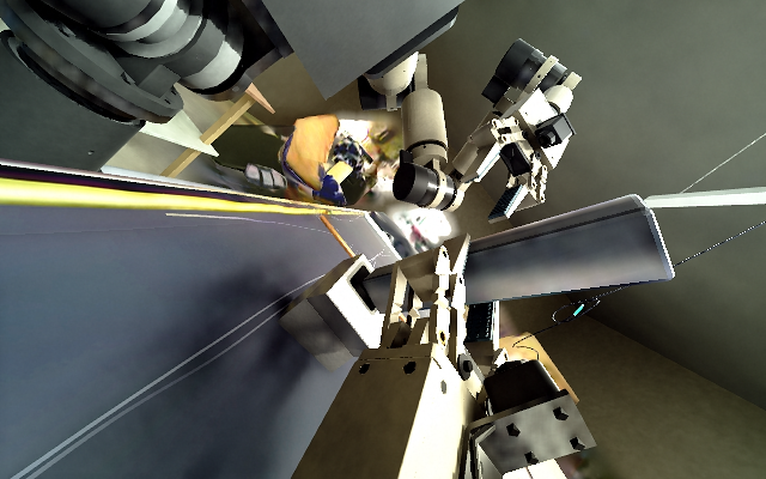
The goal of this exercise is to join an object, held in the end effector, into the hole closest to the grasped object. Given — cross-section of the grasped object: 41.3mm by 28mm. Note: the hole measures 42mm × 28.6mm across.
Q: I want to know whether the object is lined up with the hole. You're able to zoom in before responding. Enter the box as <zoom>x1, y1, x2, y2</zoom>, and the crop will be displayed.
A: <zoom>310, 170, 550, 410</zoom>
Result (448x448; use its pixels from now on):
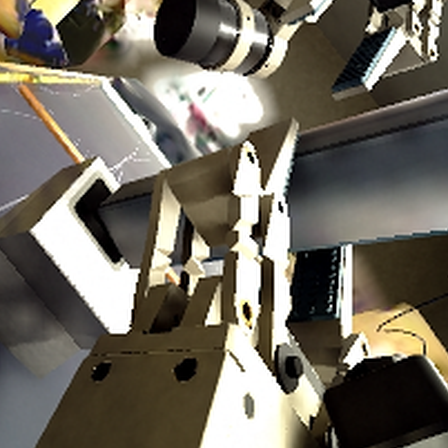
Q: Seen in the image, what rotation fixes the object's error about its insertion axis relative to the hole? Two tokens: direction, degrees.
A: anticlockwise 7.2
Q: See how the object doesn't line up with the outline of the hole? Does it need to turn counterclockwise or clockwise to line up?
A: counterclockwise
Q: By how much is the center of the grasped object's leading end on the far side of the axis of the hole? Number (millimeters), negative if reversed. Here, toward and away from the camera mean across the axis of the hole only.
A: 5.9
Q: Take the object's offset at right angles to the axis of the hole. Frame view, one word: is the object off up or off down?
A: down
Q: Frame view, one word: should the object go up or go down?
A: up
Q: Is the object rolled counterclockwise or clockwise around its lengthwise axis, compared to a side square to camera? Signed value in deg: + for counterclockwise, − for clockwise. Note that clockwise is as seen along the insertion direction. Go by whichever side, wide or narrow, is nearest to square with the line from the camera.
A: 26.1
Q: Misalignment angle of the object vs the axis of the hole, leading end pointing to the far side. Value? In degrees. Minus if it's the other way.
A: -0.5
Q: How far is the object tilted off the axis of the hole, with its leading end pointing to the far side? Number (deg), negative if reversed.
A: -0.5
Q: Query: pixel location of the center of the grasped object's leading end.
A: (125, 226)
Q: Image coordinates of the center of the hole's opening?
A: (107, 220)
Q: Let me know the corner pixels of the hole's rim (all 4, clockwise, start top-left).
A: (99, 175), (139, 231), (115, 267), (71, 207)
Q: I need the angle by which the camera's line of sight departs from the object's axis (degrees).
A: 45.6 deg
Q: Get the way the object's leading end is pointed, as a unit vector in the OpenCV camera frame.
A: [-0.72, 0.28, 0.64]
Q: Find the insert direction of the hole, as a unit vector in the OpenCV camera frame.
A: [-0.71, 0.28, 0.65]
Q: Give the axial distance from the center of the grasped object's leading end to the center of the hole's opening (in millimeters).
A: 6.7 mm
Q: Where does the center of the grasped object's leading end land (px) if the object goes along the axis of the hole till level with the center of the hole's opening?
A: (116, 228)
